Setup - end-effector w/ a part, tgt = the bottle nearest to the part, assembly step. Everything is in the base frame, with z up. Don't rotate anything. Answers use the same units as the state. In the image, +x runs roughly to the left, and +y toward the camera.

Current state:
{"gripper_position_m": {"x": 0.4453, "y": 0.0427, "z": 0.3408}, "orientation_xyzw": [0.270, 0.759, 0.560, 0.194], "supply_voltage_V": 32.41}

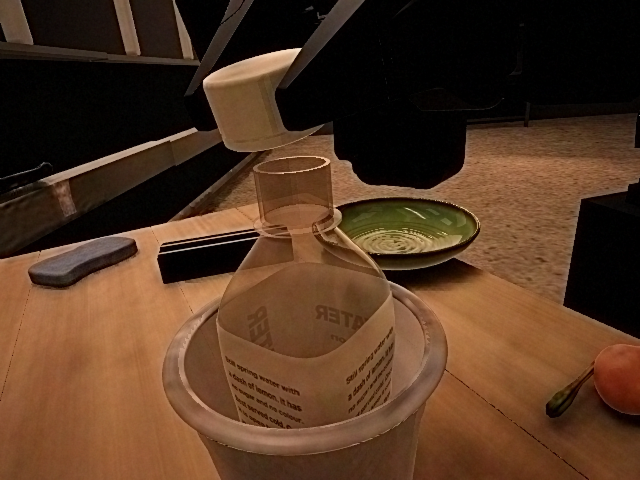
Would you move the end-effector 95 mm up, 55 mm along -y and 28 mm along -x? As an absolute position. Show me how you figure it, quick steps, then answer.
Now at {"x": 0.4453, "y": 0.0427, "z": 0.3408}
Move by {"x": -0.0280, "y": -0.0550, "z": 0.0950}
x: 0.4453 - 0.0280 = 0.4173
y: 0.0427 - 0.0550 = -0.0123
z: 0.3408 + 0.0950 = 0.4358
So: {"x": 0.4173, "y": -0.0123, "z": 0.4358}
